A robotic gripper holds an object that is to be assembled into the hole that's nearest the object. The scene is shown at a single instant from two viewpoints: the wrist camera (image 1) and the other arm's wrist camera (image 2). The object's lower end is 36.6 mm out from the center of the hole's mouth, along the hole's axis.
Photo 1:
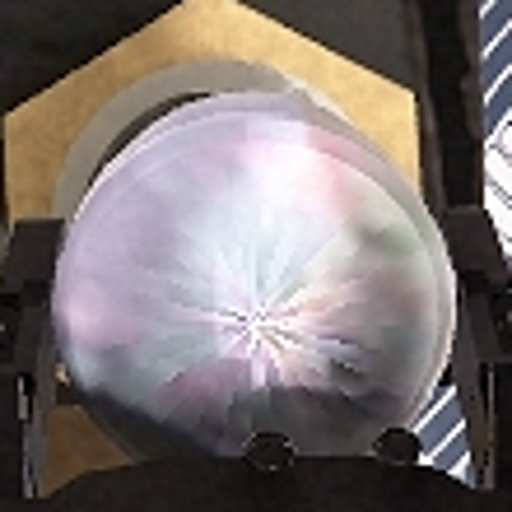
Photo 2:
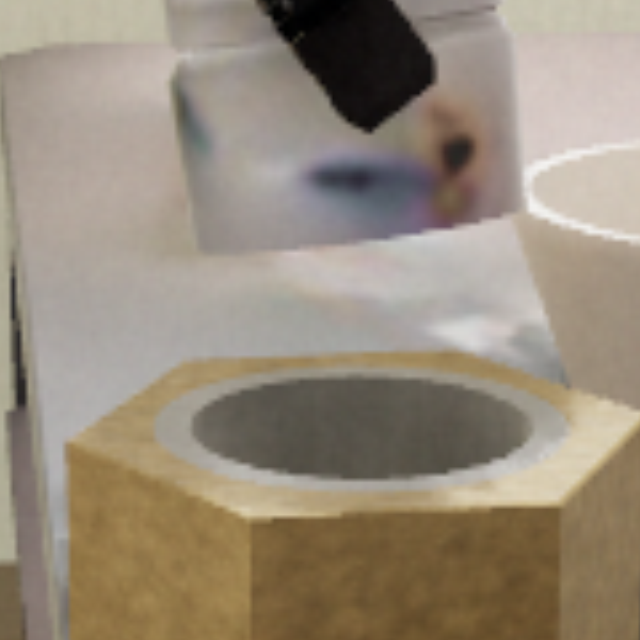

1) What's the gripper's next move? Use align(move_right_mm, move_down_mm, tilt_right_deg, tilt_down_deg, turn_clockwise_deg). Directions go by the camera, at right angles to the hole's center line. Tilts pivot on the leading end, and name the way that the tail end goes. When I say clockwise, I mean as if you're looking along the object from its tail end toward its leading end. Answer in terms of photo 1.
align(0.7, -0.3, 10, -7, 0)
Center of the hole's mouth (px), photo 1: x=222, y=227
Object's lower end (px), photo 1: x=251, y=247
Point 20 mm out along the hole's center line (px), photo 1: x=238, y=236
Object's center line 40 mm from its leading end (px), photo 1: x=253, y=304
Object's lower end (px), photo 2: x=361, y=227
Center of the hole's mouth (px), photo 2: x=360, y=425
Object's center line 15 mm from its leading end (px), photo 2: x=350, y=142
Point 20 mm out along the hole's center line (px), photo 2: x=362, y=319
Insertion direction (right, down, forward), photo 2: [0.00, 0.91, 0.41]
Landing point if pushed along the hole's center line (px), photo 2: x=358, y=424
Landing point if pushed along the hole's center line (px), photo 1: x=219, y=229

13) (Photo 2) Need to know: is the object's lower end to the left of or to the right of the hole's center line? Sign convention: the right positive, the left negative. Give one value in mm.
0
